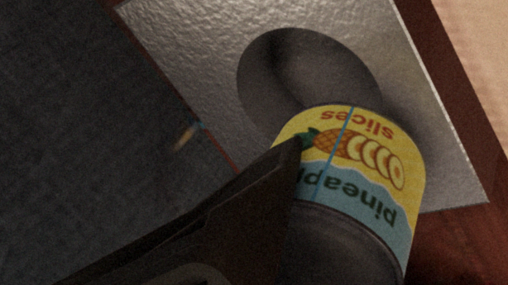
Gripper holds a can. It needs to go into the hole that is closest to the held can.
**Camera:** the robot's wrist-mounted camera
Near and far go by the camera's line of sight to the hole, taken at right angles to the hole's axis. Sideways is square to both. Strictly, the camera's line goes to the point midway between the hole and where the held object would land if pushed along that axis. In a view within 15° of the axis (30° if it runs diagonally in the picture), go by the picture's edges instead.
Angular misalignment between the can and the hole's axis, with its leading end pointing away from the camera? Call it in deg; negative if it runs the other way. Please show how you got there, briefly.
Leading end at (349, 167)
50 mm back along its center line: (314, 259)
If it were straight, that would be at (303, 259)
The difference has a component of 4.0 px towards the camera
At about 1.68 px/mm, that's 4.0 / 1.68 = 2.4 mm
Its rear end leans asin(2.4 / 50) = 3° that way, so its leading end points away from the camera
Final answer: 3
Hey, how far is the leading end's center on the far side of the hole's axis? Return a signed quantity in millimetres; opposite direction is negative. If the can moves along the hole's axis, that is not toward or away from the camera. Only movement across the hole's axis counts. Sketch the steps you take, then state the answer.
Leading end at (349, 167), hole at (308, 102)
Gap along the axis ≈ 13.6 mm
Pushed straight in, it lands at (359, 148)
Its miss has a component of 13.5 px away from the camera
Scale that way ≈ 1.77 px/mm
Offset = 13.5 / 1.77 = 7.6 mm
Final answer: 7.6
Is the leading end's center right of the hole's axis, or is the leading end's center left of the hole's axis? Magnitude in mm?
28.5 mm right
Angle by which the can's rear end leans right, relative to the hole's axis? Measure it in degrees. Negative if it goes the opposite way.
3
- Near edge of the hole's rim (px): (338, 41)
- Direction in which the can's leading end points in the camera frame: [0.23, -0.65, 0.73]
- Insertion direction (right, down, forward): [0.30, -0.65, 0.70]
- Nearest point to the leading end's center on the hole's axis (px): (295, 120)
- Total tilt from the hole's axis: 4 degrees
